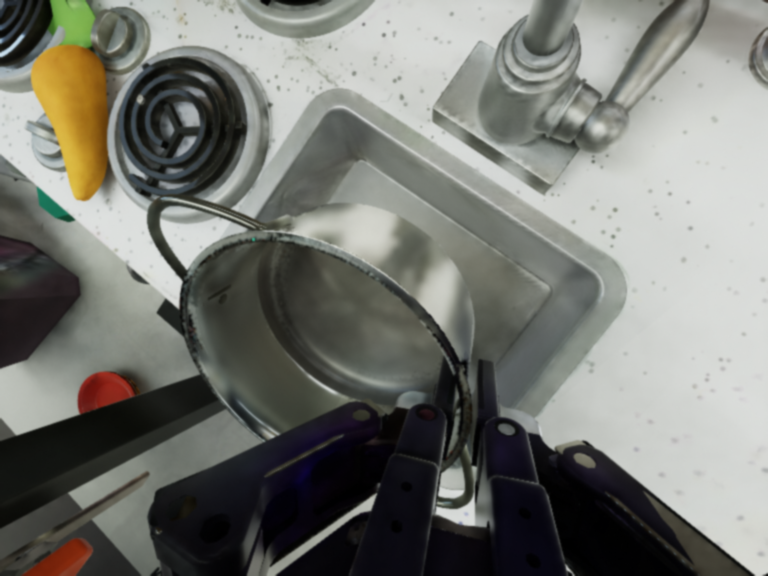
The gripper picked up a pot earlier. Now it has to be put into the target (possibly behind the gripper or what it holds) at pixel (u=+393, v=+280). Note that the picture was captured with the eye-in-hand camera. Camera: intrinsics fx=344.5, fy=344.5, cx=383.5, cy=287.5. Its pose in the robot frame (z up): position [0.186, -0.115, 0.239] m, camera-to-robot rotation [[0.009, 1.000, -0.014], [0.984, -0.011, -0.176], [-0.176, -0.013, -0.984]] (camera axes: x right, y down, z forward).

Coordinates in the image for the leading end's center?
[366, 304]
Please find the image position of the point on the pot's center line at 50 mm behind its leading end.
[322, 363]
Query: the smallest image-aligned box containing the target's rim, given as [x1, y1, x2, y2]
[214, 99, 613, 477]
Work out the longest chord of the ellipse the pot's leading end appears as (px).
191 px
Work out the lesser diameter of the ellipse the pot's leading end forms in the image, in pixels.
148 px
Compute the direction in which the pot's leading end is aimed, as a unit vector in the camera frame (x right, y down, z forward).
[0.34, -0.47, 0.81]
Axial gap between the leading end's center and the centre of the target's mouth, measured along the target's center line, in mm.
Hard to tell when looking along the axis: roughly 41 to 66 mm. A side view would help.
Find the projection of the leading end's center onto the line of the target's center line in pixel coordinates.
[379, 277]
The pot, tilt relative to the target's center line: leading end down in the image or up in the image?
up
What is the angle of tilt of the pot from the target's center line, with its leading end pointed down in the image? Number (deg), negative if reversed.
-29.0
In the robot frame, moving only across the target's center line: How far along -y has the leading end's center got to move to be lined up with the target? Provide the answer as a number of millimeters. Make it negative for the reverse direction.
-7.6
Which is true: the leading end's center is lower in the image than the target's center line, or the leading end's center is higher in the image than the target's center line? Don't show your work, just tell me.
lower
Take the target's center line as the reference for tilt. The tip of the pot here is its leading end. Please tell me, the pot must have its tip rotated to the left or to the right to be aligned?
To the left.
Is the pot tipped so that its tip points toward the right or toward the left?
Its tip points toward the right.
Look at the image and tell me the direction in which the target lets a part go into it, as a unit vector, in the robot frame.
[0.00, 0.00, -1.00]
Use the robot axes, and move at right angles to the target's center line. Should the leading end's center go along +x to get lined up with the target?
no
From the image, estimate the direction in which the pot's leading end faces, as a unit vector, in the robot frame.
[-0.48, 0.20, -0.85]
